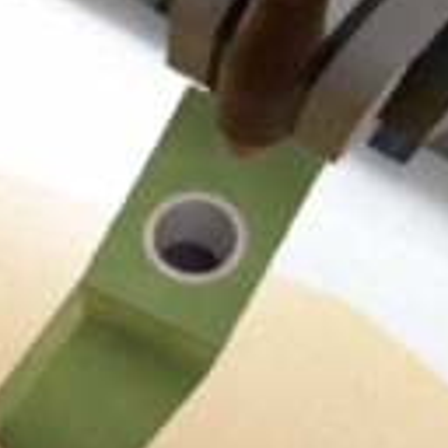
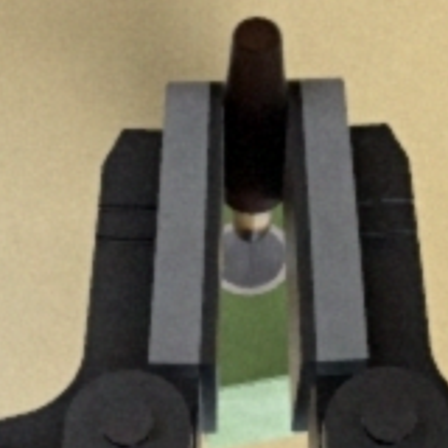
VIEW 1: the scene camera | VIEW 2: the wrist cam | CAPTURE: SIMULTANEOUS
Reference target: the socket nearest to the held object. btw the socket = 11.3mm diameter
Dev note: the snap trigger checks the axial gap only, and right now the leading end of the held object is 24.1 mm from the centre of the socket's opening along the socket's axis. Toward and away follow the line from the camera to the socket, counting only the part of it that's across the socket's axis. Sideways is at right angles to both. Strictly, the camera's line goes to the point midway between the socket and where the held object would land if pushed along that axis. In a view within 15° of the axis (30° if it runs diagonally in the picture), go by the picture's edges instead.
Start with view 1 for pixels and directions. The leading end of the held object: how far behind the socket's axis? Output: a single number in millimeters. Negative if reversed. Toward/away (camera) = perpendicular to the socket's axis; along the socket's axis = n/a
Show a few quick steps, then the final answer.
View 1: leading end at (248, 141), socket at (194, 236)
View 2: leading end at (251, 227), socket at (249, 256)
Let g be the gap along the axis, d the offset away from view 1's camera, and s the offset to the right in view 1
s ≈ 3.1 mm
In view 1 it looks 12.9 mm out along the axis: 0.25 g + 0.97 d - 0.04 s = 12.9
In view 2 it looks 4.1 mm out along the axis: 0.46 g - 0.81 d - 0.37 s = 4.1
Solving: g = 24.1 mm, d = 7.2 mm
=> 7.2

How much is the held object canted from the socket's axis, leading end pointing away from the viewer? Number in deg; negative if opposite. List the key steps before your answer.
If it were straight, the held object would be seen about 20° from end-on
It's seen about 19° from end-on
Its tail end leans 20 - 19 = 1° toward the viewer, so its leading end points away from the viewer
=> 1

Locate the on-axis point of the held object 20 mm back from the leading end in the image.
(266, 81)

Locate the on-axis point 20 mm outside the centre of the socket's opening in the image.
(203, 199)

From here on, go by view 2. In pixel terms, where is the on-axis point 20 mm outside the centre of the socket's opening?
(251, 193)

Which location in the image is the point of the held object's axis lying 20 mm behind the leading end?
(254, 148)

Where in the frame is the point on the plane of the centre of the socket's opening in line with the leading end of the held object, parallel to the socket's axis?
(248, 300)

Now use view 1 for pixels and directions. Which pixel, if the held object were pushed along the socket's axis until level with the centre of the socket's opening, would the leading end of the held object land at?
(230, 195)
